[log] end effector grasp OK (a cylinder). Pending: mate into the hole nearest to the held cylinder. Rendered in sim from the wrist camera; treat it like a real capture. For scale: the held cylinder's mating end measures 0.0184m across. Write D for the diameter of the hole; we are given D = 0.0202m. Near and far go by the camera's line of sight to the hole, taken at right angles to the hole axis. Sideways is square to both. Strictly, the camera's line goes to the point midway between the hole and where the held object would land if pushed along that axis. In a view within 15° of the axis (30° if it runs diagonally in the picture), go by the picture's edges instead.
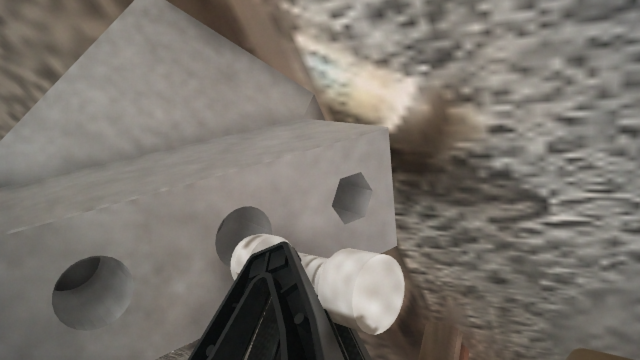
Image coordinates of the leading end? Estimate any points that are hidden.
(252, 262)
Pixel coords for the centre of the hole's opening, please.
(244, 238)
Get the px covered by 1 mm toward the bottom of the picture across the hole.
3.2
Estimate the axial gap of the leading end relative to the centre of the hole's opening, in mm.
3 mm
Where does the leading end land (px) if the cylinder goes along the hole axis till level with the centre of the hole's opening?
(248, 259)
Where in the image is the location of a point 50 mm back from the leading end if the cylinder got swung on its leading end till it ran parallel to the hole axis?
(360, 320)
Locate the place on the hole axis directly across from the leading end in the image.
(249, 240)
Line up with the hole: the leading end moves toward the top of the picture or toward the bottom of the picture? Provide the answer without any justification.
Up
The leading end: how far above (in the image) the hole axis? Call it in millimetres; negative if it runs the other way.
-5
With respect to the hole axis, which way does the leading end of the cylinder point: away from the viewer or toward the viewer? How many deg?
Toward, 0.6°
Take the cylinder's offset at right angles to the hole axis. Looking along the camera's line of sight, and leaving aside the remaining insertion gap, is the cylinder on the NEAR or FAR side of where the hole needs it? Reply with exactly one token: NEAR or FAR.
FAR
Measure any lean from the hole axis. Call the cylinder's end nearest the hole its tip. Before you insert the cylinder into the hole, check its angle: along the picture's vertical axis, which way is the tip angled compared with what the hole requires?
Down
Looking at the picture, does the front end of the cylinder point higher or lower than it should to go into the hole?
lower
